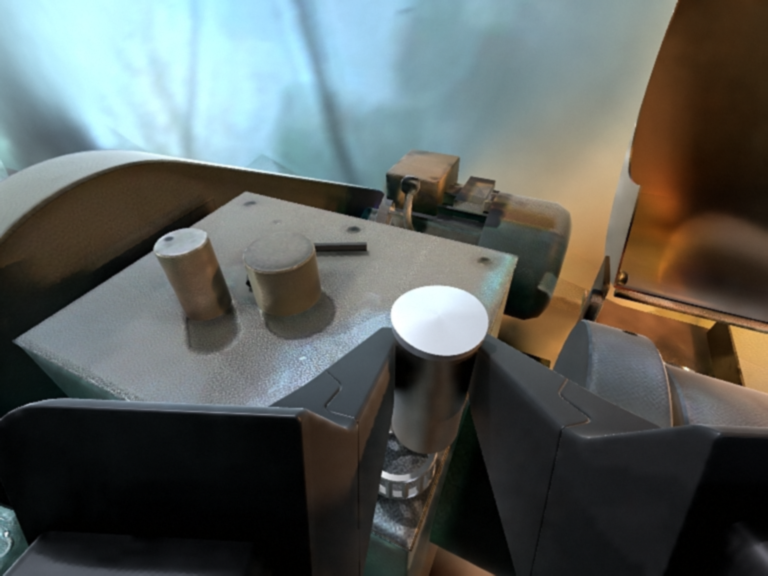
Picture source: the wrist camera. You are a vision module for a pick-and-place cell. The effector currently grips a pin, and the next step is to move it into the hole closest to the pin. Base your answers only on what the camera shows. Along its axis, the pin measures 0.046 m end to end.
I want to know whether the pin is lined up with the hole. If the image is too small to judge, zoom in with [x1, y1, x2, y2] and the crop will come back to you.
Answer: [300, 270, 530, 500]
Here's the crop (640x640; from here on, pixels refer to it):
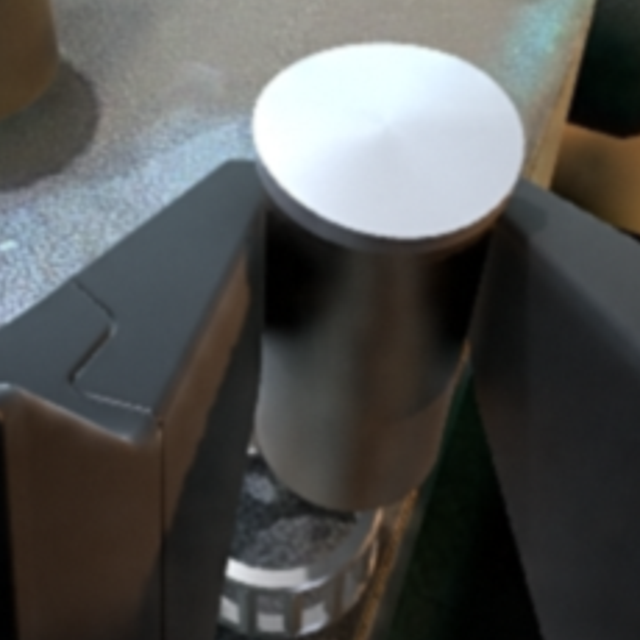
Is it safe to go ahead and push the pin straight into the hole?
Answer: No. Shift the pin 8 mm to the left and 1 mm toward the viewer. Then slide it straight in.
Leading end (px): (347,424)
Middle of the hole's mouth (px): (275,480)
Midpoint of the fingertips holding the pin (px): (349,215)
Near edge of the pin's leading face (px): (345,514)
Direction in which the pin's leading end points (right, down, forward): [0.00, 0.75, 0.66]
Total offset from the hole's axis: 8 mm
